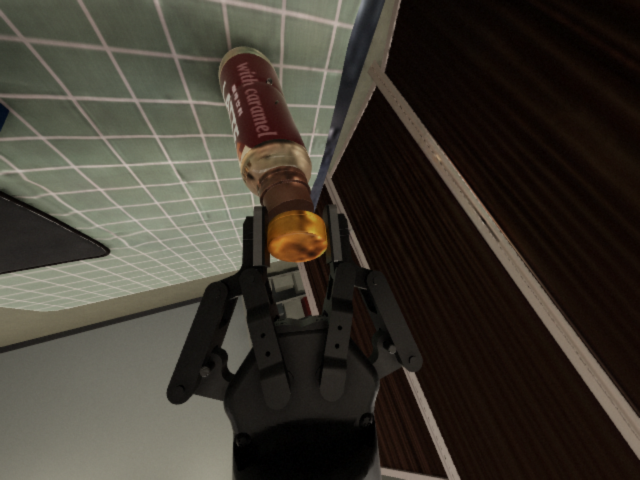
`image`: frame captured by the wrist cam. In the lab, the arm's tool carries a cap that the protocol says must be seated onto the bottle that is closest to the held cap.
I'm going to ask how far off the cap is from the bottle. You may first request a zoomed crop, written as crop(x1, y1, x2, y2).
crop(240, 180, 350, 290)
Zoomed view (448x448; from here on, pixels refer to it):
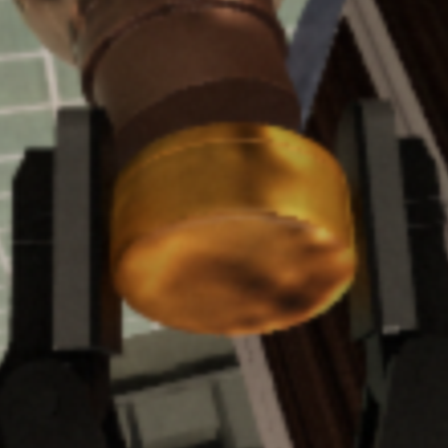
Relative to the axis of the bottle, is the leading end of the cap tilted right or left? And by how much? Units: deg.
11.2° right
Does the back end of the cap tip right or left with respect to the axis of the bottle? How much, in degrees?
11.2° left
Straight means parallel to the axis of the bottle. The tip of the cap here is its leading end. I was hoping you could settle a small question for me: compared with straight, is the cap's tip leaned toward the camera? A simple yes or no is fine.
No
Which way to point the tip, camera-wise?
Toward the camera.
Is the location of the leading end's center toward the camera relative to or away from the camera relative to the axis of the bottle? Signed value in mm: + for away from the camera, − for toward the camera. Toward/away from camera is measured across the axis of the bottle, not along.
-0.2
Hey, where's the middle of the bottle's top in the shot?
(210, 141)
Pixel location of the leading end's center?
(232, 201)
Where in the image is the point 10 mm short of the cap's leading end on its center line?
(235, 249)
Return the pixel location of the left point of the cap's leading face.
(117, 216)
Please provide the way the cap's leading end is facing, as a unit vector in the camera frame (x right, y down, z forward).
[-0.11, -0.83, 0.55]
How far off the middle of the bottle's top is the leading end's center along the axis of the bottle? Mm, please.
12.7 mm
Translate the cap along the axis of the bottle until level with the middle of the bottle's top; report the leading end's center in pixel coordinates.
(213, 139)
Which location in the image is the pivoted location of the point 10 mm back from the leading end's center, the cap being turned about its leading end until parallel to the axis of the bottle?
(248, 252)
